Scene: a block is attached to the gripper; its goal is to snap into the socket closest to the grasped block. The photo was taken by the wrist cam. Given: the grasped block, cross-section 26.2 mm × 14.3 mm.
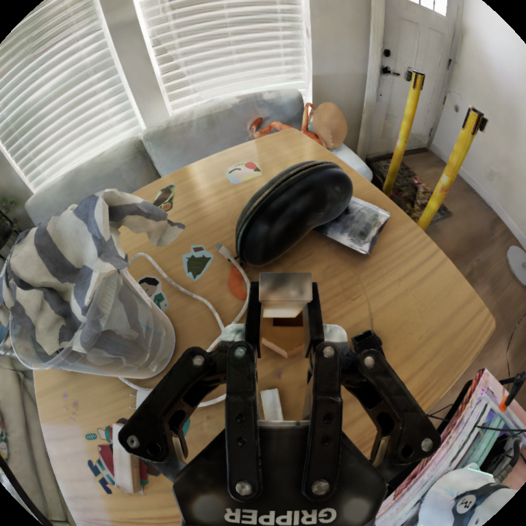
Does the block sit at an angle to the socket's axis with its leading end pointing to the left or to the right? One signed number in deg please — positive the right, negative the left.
-4

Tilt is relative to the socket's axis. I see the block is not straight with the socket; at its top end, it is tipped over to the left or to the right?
It is tipped to the right.

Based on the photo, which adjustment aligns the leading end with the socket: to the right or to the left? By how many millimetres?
Right, 7 mm

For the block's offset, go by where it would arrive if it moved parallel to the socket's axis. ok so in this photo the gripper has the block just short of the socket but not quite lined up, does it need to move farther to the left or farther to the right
farther to the right

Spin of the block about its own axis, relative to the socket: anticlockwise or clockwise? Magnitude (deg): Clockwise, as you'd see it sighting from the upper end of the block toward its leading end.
Anticlockwise, 2°

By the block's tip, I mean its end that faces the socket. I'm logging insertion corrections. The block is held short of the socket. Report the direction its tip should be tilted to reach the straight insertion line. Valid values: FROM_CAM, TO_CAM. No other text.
TO_CAM

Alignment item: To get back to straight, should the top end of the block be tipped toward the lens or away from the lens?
The top end should be tipped 12° away from the lens.

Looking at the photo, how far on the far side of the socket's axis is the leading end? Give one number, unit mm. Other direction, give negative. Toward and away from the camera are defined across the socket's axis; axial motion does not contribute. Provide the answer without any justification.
2
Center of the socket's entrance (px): (288, 317)
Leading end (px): (279, 308)
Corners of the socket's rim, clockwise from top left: (272, 308), (304, 308), (304, 326), (271, 326)
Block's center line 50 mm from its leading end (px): (282, 296)
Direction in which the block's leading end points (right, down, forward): [0.02, 0.34, 0.94]
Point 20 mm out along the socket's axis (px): (287, 309)
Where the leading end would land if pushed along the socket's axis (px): (279, 315)
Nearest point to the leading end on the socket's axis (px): (288, 310)
